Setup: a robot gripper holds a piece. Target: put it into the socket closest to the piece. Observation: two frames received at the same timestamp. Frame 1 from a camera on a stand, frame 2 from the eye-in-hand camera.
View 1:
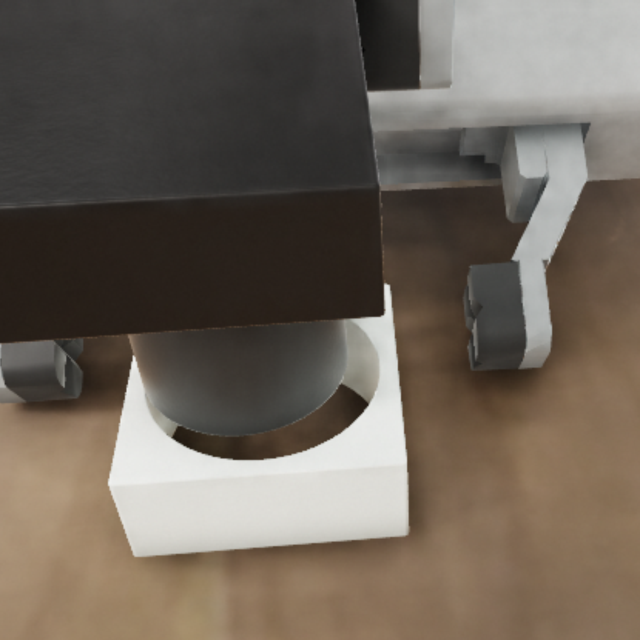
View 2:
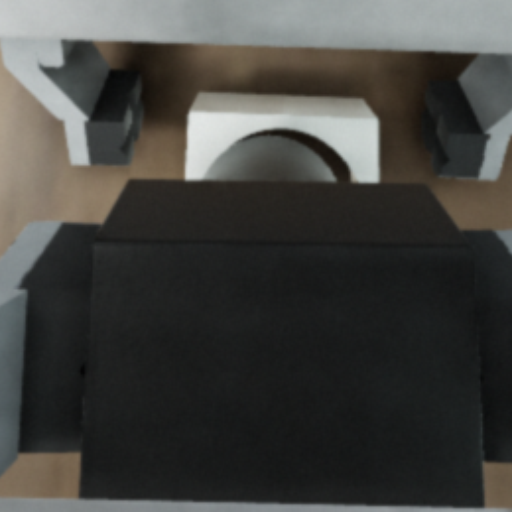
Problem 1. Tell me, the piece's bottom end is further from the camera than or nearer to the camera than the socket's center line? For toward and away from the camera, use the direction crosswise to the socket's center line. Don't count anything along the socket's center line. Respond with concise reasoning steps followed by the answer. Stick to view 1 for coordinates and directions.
View 1: leading end at (246, 362), socket at (264, 373)
View 2: leading end at (269, 214), socket at (280, 218)
Let g be the gap along the axis, d the offset away from view 1's camera, and s the offset to the right in view 1
s ≈ -2.7 mm
In view 1 it looks 2.4 mm out along the axis: 0.73 g + 0.68 d + 0.01 s = 2.4
In view 2 it looks -1.1 mm out along the axis: 0.42 g - 0.91 d - 0.03 s = -1.1
Solving: g = 1.5 mm, d = 2.0 mm
Final answer: Further
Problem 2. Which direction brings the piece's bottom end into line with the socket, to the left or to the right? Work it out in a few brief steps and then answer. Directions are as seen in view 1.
Leading end at (246, 362), socket at (264, 373)
Gap along the axis ≈ 1.4 mm
Pushed straight in, it lands at (247, 368)
Its miss has a component of 15.4 px to the left
Scale that way ≈ 5.73 px/mm
Offset = 15.4 / 5.73 = 2.7 mm
Final answer: Right
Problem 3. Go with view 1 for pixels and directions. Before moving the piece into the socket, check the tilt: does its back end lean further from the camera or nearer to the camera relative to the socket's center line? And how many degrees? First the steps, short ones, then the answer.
If it were straight, the piece would be seen about 48° from end-on
It's seen about 47° from end-on
Its back end leans 48 - 47 = 1° nearer to the camera, so its leading end points further from the camera
Final answer: Nearer, 1°
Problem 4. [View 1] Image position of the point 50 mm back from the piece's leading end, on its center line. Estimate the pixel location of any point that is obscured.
(200, 108)
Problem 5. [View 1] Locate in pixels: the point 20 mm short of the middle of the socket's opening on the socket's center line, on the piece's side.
(249, 284)
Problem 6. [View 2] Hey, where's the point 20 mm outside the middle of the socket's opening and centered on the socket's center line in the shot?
(284, 267)
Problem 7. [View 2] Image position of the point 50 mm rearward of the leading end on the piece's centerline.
(275, 393)
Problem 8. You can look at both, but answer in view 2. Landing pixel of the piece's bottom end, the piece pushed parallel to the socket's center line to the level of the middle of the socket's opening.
(268, 211)
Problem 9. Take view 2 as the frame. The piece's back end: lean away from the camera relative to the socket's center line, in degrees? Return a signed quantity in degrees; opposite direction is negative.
+1
